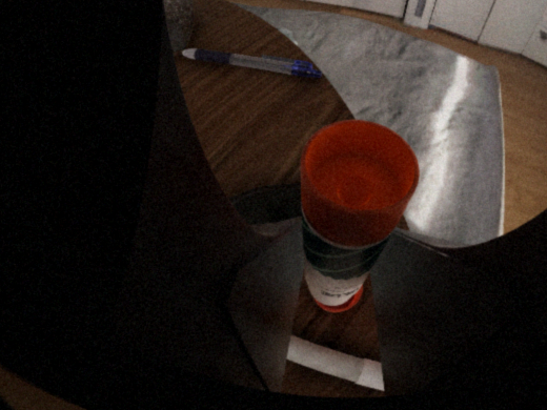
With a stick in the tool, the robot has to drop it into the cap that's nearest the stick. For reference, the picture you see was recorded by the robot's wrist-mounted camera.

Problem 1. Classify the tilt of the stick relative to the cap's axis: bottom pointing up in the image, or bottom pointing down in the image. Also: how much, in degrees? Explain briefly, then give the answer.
Bottom at [331, 283]
50 mm back along its center line: [341, 245]
If it were straight, that would be at [337, 265]
The difference has a component of 19.9 px up in the image
At about 2.8 px/mm, that's 19.9 / 2.8 = 7.1 mm
Its upper end leans asin(7.1 / 50) = 8° that way, so its bottom points down in the image
So: Down, 8°
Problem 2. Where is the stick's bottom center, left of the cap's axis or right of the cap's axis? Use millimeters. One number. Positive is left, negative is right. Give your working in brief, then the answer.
Bottom at [331, 283], cap at [337, 285]
Gap along the axis ≈ 3.7 mm
Pushed straight in, it lands at [331, 283]
Its miss has a component of 5.3 px left
Scale that way ≈ 1.98 px/mm
Offset = 5.3 / 1.98 = 2.7 mm
So: 2.7
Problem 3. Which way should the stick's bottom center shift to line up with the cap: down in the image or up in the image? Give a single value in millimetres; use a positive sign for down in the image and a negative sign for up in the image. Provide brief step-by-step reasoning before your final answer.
Bottom at [331, 283], cap at [337, 285]
Gap along the axis ≈ 3.7 mm
Pushed straight in, it lands at [331, 283]
Its miss has a component of 1.9 px up in the image
Scale that way ≈ 1.91 px/mm
Offset = 1.9 / 1.91 = 1.0 mm
So: 1.0
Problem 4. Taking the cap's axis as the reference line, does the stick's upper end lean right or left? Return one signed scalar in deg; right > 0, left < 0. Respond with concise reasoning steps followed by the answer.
Bottom at [331, 283]
50 mm back along its center line: [341, 245]
If it were straight, that would be at [337, 265]
The difference has a component of 3.9 px right
At about 2.91 px/mm, that's 3.9 / 2.91 = 1.3 mm
Its upper end leans asin(1.3 / 50) = 1° that way, so its bottom points left
So: 1
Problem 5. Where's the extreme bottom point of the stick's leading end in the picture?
[331, 305]
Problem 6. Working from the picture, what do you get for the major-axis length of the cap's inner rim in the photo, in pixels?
48 px
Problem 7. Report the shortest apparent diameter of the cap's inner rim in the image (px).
45 px
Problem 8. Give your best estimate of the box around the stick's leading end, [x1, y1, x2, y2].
[308, 261, 355, 305]
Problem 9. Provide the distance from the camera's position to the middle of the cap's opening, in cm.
15.8 cm
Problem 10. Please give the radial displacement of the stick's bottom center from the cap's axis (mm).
2.9 mm
